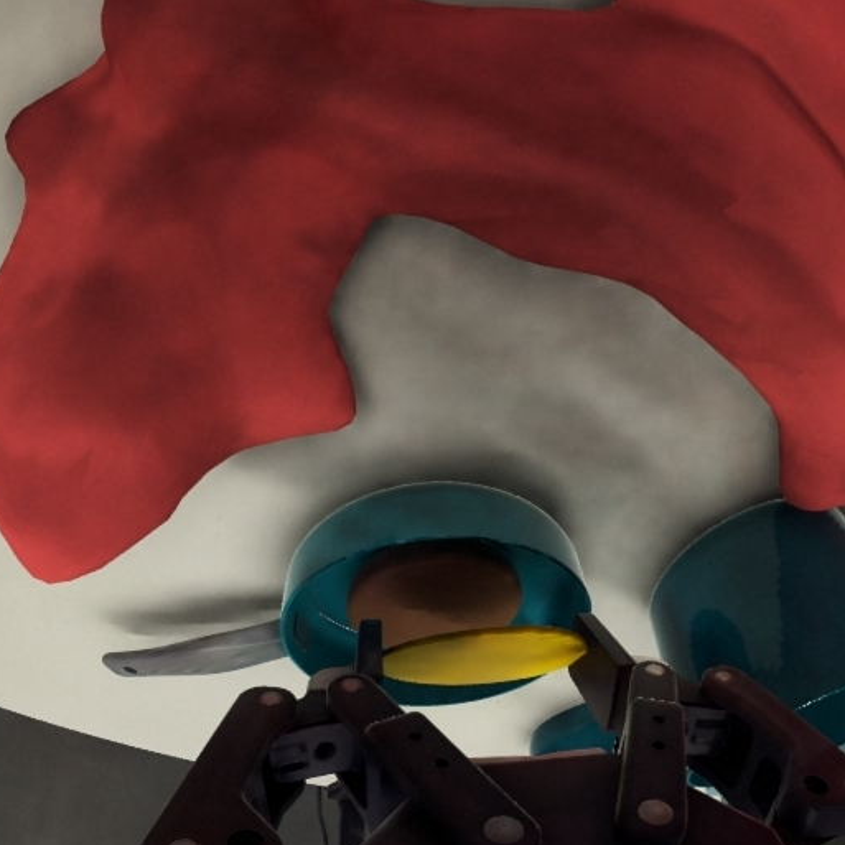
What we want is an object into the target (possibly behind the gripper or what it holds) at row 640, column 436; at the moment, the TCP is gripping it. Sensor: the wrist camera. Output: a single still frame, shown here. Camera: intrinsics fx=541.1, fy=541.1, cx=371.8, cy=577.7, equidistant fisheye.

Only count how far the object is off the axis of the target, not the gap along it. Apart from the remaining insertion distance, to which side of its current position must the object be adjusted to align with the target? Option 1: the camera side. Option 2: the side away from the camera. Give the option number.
2
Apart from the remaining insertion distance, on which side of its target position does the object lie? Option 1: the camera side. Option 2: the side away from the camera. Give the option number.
1
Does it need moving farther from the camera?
Yes.
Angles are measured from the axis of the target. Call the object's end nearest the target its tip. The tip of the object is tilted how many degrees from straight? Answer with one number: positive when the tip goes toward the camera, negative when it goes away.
+15°
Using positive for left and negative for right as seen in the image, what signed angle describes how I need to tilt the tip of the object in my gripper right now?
2°
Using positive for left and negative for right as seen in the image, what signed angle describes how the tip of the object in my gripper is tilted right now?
-2°
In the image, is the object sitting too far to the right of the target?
Yes
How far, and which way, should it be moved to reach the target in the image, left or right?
14 mm left
